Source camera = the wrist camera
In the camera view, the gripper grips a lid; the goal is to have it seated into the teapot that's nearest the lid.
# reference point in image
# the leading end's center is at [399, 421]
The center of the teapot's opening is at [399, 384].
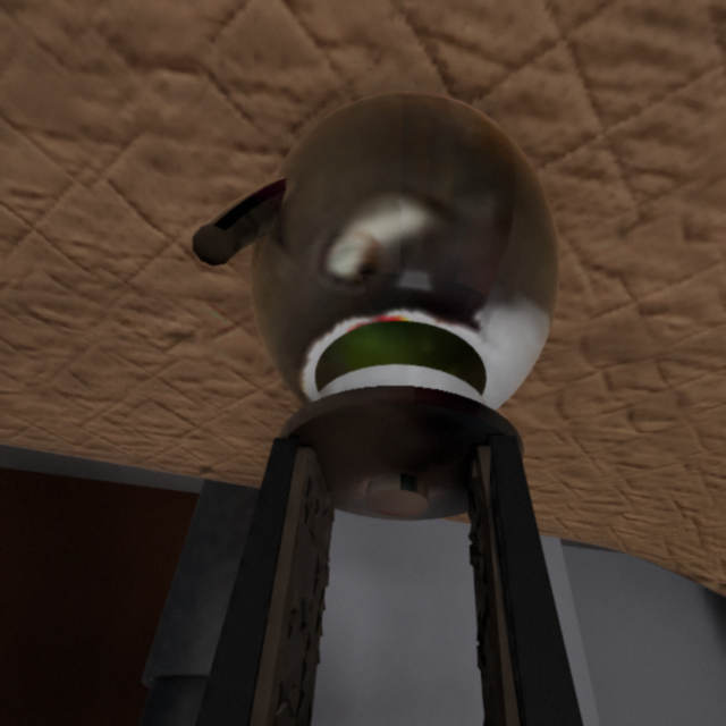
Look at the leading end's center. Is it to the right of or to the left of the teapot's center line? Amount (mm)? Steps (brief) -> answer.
Leading end at [399, 421], teapot at [399, 384]
Gap along the axis ≈ 15.7 mm
Pushed straight in, it lands at [399, 364]
Its miss has a component of 0.1 px to the right
Scale that way ≈ 4.4 px/mm
Offset = 0.1 / 4.4 = 0.0 mm
So: 0.0 mm

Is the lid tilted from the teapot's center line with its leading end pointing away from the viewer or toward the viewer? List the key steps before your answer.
Leading end at [399, 421]
10 mm back along its center line: [398, 465]
If it were straight, that would be at [398, 464]
The difference has a component of 1.3 px away from the viewer
At about 2.84 px/mm, that's 1.3 / 2.84 = 0.5 mm
Its rear end leans asin(0.5 / 10) = 3° that way, so its leading end points toward the viewer
So: toward

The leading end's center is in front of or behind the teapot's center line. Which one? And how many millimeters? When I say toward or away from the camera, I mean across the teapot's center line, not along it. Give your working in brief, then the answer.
Leading end at [399, 421], teapot at [399, 384]
Gap along the axis ≈ 15.7 mm
Pushed straight in, it lands at [399, 364]
Its miss has a component of 19.8 px toward the viewer
Scale that way ≈ 2.93 px/mm
Offset = 19.8 / 2.93 = 6.8 mm
So: 6.8 mm in front
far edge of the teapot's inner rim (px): [398, 433]
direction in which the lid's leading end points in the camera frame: [0.07, -0.76, 0.65]
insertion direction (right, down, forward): [0.06, -0.73, 0.68]
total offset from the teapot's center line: 6.8 mm
